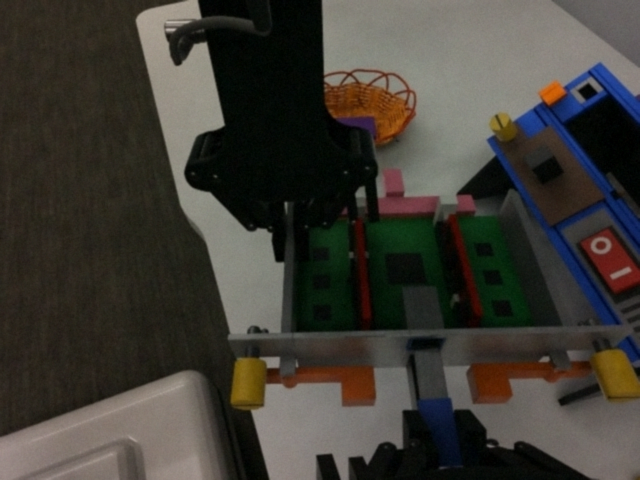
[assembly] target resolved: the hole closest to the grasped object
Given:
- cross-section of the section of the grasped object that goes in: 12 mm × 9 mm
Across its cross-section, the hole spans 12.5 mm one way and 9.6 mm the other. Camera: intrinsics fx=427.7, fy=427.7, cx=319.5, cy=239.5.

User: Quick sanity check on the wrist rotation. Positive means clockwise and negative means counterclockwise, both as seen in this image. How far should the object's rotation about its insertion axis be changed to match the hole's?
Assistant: 13°

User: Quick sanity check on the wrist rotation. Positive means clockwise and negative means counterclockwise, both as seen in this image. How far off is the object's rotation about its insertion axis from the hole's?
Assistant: -13°

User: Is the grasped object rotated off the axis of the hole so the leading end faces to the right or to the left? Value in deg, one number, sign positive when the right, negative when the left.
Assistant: 1

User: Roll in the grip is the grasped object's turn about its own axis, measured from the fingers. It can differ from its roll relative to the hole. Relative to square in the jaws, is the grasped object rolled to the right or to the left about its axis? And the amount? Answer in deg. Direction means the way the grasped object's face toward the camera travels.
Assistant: Left, 14°

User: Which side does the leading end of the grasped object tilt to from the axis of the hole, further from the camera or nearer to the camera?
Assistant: Nearer

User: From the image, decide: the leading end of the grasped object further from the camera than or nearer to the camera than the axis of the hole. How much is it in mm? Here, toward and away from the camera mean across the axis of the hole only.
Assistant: Further, 0.4 mm

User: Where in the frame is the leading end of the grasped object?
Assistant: (426, 351)

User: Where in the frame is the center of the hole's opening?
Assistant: (425, 344)

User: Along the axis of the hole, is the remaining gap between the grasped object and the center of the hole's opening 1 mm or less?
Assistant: No

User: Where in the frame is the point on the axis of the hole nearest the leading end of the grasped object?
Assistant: (426, 351)

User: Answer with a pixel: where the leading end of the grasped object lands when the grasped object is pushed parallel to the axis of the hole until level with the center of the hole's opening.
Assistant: (425, 344)

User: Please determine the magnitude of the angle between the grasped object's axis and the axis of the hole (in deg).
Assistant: 2°
